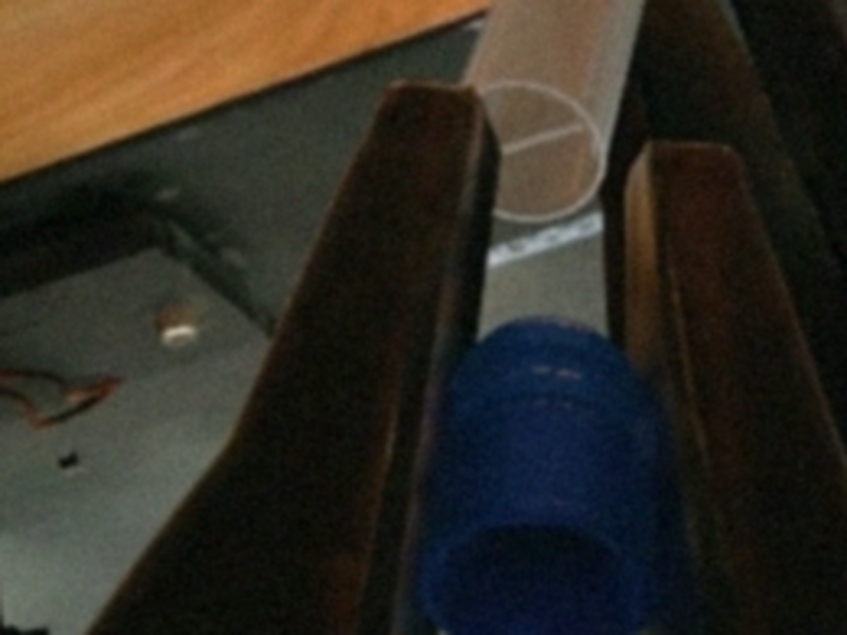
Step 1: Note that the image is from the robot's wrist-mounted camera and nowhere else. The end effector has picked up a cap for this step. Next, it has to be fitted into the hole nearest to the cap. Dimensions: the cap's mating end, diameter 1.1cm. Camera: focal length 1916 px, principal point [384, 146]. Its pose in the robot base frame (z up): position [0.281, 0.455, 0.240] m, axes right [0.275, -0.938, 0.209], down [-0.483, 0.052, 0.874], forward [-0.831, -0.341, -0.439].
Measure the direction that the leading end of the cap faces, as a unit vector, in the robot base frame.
[-0.32, -0.39, -0.86]

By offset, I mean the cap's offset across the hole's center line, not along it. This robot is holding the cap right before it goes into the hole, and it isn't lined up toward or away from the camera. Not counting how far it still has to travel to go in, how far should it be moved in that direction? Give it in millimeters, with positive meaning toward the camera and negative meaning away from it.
-3 mm

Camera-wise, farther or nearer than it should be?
Nearer

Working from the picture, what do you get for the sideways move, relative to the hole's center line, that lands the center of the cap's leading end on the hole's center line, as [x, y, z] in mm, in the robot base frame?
[-3.9, 4.7, -1.4]

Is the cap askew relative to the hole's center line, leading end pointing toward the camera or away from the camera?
Toward

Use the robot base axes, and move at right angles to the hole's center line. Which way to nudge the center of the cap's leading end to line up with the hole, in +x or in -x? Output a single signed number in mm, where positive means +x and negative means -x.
-4

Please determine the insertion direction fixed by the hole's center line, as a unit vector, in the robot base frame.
[-0.35, -0.52, -0.78]

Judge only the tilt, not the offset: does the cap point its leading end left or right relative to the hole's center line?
Left

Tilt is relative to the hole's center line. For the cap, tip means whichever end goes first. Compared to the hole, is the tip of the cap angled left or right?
Left.
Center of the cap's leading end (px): [547, 371]
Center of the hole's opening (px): [521, 153]
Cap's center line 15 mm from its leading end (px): [537, 568]
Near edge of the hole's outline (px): [538, 88]
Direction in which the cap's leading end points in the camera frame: [0.10, -0.62, 0.78]
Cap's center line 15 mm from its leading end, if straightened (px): [502, 548]
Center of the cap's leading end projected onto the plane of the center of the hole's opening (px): [605, 140]
